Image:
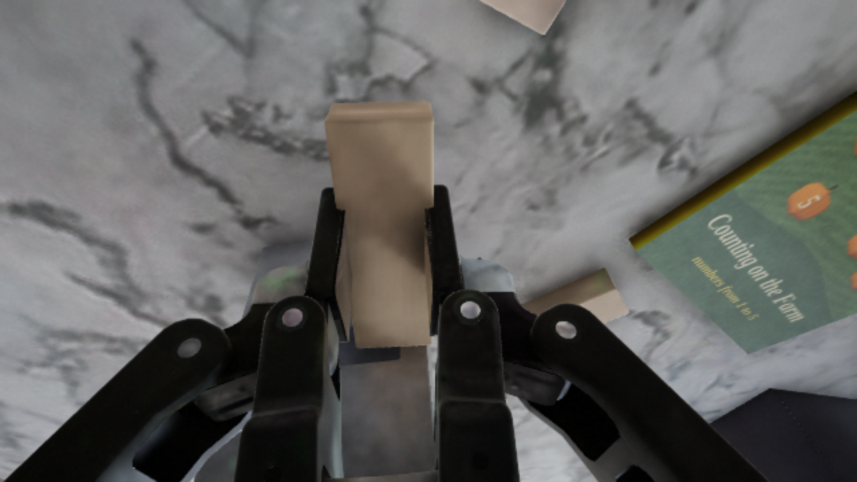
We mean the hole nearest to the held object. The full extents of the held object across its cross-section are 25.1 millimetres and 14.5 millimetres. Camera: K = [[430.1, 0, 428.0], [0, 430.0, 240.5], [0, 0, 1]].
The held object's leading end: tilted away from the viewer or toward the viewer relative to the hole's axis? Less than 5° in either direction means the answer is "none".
Toward
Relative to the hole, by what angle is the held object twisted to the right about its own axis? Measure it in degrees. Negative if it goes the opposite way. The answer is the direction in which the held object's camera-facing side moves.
0
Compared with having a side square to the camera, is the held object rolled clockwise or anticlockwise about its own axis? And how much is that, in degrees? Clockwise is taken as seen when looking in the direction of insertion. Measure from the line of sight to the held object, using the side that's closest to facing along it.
Clockwise, 3°
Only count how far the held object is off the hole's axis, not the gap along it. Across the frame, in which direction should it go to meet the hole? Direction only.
left
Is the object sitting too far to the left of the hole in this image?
No
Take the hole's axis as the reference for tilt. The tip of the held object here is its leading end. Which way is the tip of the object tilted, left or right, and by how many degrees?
Left, 7 degrees
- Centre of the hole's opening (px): (361, 343)
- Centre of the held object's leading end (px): (394, 331)
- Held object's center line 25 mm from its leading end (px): (391, 273)
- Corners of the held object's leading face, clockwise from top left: (359, 318), (430, 314), (433, 346), (355, 349)
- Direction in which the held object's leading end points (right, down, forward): [0.00, 0.83, 0.56]
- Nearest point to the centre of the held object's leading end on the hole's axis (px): (359, 336)
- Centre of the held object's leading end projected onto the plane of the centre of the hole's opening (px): (396, 339)
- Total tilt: 10°
